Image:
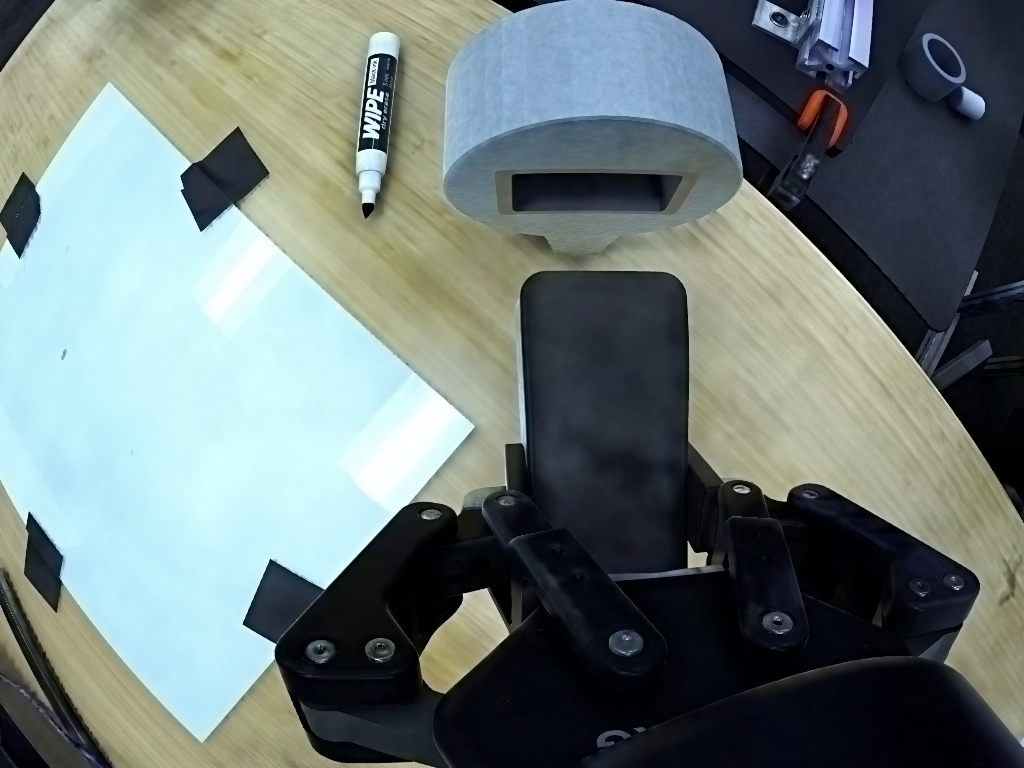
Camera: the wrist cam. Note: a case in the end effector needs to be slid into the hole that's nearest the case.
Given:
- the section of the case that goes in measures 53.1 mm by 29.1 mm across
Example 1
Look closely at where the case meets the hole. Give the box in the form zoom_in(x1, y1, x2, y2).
zoom_in(310, 30, 930, 650)
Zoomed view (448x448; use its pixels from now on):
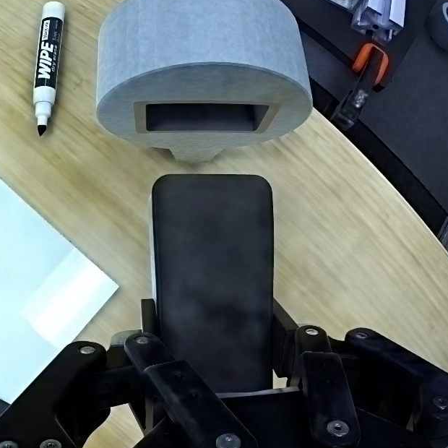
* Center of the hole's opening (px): (205, 118)
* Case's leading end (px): (207, 179)
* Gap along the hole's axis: 32.7 mm
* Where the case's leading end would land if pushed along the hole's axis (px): (204, 113)
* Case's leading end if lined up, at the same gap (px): (208, 182)
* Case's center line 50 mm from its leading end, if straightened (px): (211, 292)

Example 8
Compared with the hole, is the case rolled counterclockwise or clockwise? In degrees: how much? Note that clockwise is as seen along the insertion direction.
Clockwise, 3°

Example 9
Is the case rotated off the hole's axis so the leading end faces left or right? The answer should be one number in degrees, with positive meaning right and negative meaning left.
0

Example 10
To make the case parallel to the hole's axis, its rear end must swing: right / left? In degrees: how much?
0°

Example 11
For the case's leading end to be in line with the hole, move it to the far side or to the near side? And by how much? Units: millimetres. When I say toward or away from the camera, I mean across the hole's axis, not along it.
Far side, 6.1 mm

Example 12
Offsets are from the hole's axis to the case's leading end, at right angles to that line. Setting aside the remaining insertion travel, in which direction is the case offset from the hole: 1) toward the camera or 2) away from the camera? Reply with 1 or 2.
1

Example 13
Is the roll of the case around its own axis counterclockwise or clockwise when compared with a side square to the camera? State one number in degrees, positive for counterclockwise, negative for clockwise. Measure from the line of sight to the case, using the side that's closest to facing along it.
-10

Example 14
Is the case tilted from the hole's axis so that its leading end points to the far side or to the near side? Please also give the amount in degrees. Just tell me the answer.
Far side, 2°

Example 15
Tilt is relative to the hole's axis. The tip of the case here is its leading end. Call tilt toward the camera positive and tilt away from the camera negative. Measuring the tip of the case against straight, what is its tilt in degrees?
-2°
